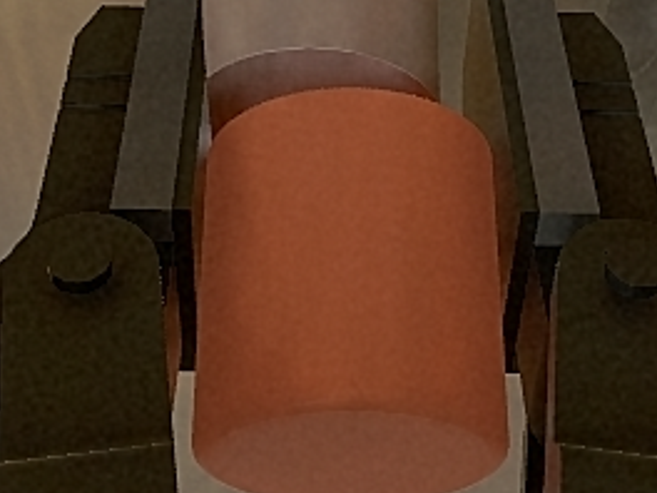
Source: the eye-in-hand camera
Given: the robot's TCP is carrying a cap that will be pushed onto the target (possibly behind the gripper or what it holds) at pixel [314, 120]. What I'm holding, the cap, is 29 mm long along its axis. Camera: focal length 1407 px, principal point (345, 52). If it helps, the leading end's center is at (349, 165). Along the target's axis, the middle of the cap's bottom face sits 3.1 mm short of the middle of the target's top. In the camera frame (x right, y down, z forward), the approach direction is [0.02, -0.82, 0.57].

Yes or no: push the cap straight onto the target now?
No. Move the cap 3.5 mm to the left and 2.8 mm nearer to the camera. Then push it straight on.
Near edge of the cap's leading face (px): (353, 87)
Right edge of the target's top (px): (441, 124)
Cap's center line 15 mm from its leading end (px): (349, 311)
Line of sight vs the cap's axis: 59.8°
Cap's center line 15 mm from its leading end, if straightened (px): (346, 311)
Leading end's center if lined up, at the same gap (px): (313, 148)
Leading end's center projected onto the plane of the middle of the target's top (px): (350, 137)
